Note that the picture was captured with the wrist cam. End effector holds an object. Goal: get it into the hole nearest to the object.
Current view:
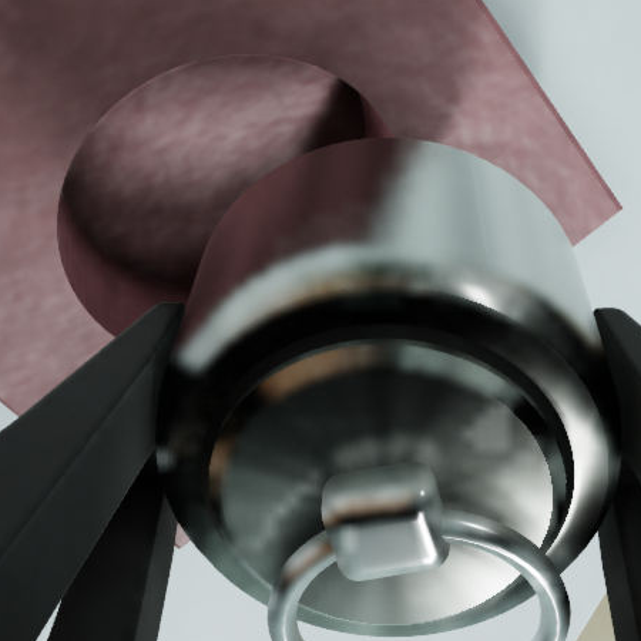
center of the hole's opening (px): (239, 218)
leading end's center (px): (388, 309)
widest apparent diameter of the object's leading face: 386 px
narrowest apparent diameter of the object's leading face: 327 px
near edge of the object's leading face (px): (327, 142)
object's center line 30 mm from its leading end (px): (386, 505)
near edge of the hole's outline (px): (172, 68)
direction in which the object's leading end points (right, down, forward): [0.03, -0.36, 0.93]
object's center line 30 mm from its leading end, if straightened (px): (483, 495)

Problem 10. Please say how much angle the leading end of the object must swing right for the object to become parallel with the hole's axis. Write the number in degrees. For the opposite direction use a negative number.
-16

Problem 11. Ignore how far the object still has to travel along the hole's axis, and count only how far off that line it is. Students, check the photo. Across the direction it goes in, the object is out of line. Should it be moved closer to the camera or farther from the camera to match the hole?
Closer

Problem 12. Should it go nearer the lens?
Yes
